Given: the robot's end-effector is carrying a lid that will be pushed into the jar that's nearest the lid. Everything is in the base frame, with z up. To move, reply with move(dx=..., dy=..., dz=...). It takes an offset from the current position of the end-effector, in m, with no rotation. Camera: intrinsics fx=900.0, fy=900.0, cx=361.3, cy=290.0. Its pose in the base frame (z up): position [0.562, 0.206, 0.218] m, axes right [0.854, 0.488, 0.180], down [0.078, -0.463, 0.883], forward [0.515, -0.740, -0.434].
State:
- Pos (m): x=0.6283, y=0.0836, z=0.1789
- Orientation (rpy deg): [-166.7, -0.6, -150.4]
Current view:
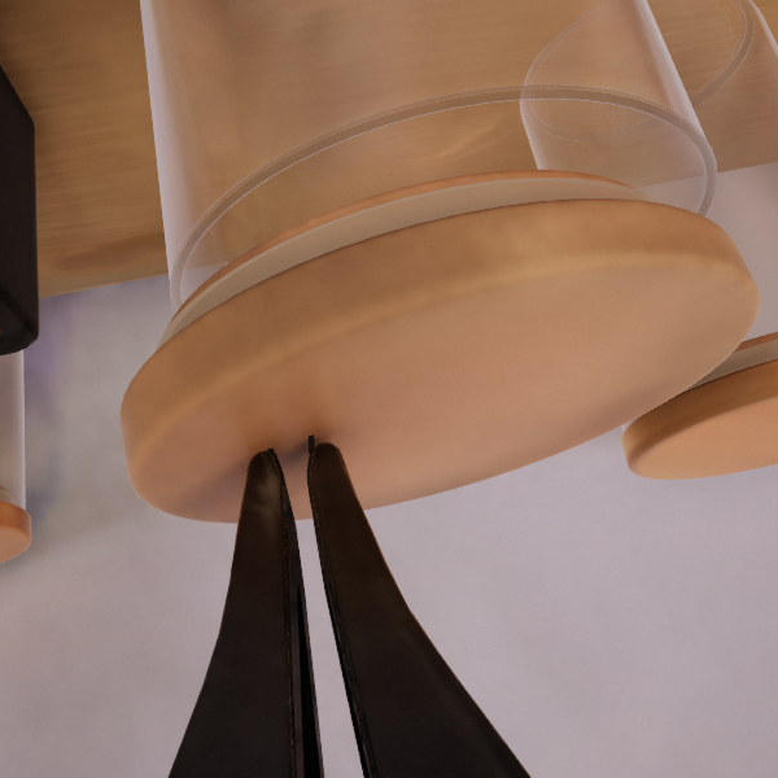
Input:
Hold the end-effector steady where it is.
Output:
move(dx=0.0000, dy=0.0000, dz=0.0000)
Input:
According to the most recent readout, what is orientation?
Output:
[-166.7, -0.6, -150.4]
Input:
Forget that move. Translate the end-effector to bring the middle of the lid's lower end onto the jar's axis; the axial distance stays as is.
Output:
move(dx=0.0084, dy=0.0006, dz=0.0000)
